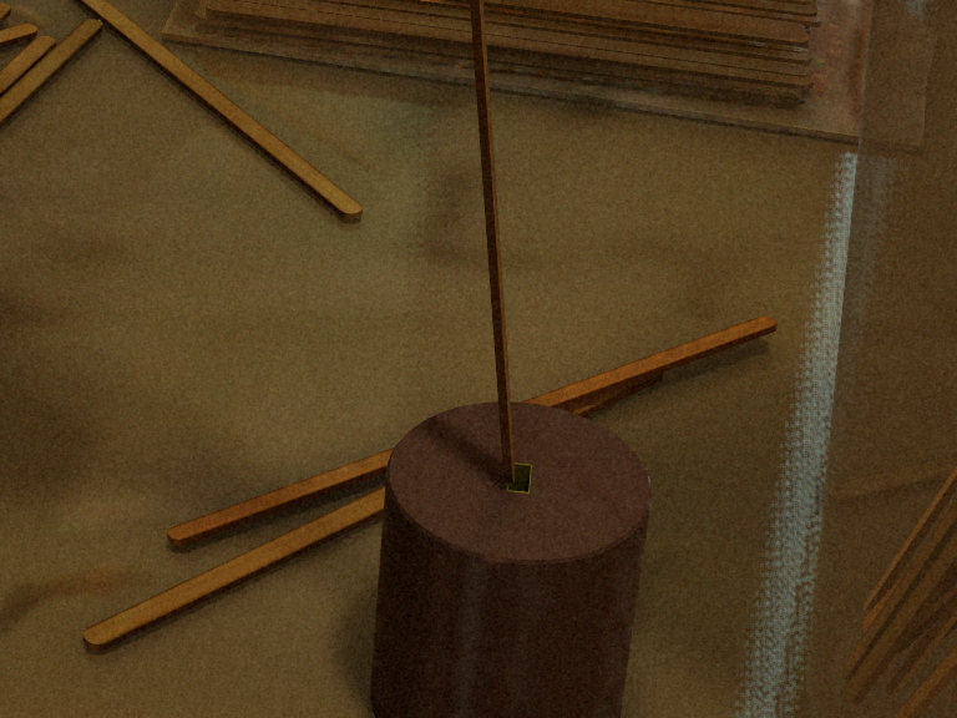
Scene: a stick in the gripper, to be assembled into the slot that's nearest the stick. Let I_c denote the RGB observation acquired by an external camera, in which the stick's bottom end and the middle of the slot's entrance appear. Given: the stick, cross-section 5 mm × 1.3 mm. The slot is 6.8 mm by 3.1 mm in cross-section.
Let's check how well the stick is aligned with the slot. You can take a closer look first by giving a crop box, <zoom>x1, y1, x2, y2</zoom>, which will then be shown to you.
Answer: <zoom>400, 300, 660, 560</zoom>
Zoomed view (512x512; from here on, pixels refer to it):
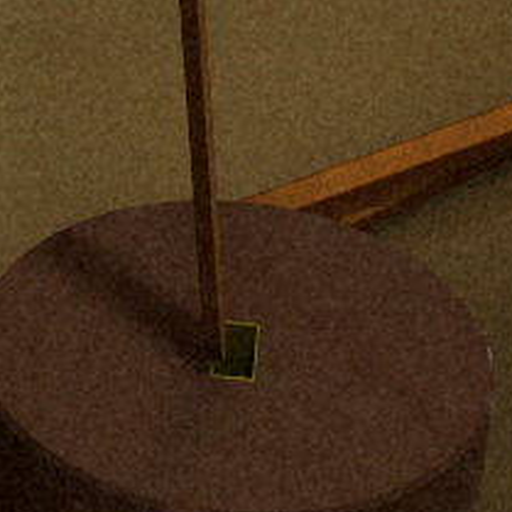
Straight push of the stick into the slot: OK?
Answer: No. Swing the stick's top 8° right and 2° toward the camera, pivoting on its bottom. Shift the stick 1.4 mm right and 1.3 mm away from the camera. Then push it straight in.
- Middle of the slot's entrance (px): [235, 350]
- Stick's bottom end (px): [216, 355]
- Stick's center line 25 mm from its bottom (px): [197, 78]
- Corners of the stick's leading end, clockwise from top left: [210, 338], [227, 338], [222, 372], [205, 372]
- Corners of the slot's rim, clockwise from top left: [218, 322], [257, 326], [252, 378], [212, 374]
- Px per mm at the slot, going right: 12.9
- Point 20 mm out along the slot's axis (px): [258, 138]
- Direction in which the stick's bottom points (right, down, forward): [0.06, 0.85, 0.52]
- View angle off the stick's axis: 56°
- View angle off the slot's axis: 53°
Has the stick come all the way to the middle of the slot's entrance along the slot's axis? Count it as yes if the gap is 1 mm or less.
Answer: Yes
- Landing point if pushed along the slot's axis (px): [216, 358]
